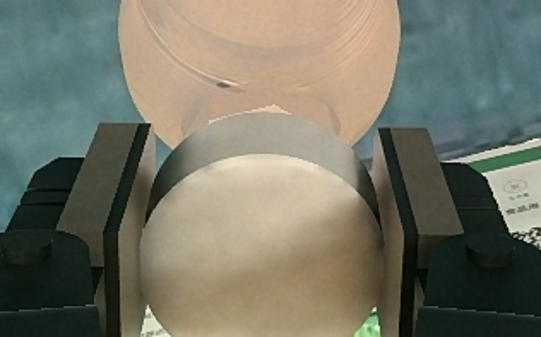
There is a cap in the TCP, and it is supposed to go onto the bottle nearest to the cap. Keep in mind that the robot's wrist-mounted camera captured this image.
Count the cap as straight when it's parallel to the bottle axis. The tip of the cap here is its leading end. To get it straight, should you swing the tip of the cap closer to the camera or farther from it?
closer
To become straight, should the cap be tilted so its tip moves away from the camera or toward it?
It should be tilted so its tip moves toward the camera.
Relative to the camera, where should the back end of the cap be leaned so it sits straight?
Away from the camera
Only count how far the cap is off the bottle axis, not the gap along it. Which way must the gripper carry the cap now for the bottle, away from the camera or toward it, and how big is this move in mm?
Away from the camera, 5.4 mm.
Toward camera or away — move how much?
5.4 mm away from the camera.
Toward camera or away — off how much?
5.4 mm toward the camera.
